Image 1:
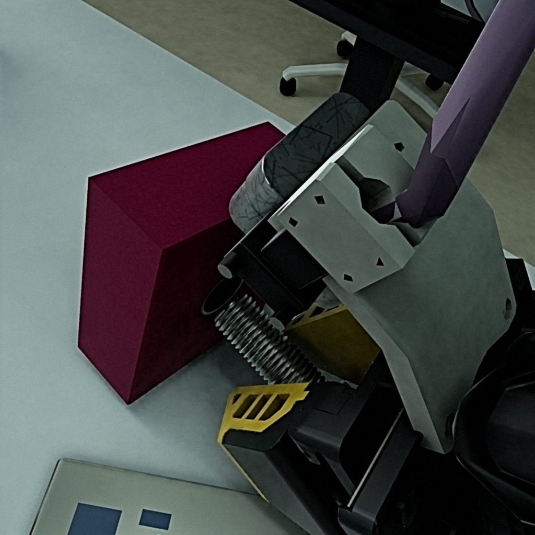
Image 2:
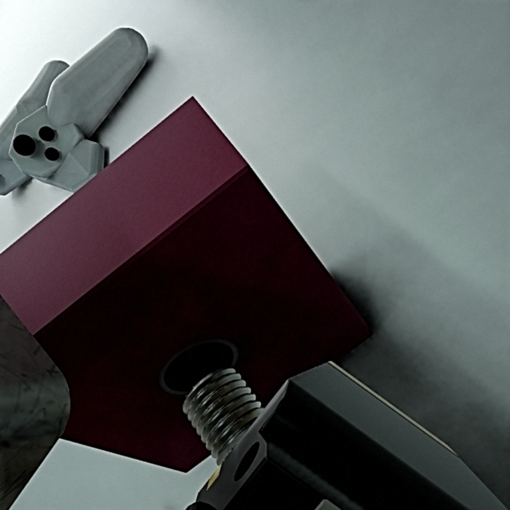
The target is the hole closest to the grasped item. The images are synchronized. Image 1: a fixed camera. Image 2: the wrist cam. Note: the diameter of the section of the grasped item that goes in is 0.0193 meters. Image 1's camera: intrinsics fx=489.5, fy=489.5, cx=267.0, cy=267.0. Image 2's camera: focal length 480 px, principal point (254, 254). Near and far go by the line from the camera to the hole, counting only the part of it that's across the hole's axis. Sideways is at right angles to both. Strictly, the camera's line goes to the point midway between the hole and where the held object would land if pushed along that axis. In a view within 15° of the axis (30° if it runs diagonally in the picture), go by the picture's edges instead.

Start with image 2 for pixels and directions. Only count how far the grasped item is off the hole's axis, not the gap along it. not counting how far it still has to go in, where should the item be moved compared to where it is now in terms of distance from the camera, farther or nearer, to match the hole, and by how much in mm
nearer, 2.6 mm
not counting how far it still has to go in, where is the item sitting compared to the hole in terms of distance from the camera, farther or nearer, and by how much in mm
farther, 2.6 mm
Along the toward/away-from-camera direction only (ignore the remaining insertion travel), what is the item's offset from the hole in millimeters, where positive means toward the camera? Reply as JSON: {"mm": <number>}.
{"mm": -2.6}
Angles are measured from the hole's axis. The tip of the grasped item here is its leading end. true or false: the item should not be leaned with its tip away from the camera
false
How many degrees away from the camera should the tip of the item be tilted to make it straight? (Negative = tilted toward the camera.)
10.5°
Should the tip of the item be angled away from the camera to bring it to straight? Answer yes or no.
yes
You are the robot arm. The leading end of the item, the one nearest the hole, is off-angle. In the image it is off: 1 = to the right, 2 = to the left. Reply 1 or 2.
2
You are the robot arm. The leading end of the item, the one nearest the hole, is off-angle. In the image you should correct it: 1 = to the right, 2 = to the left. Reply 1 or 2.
1
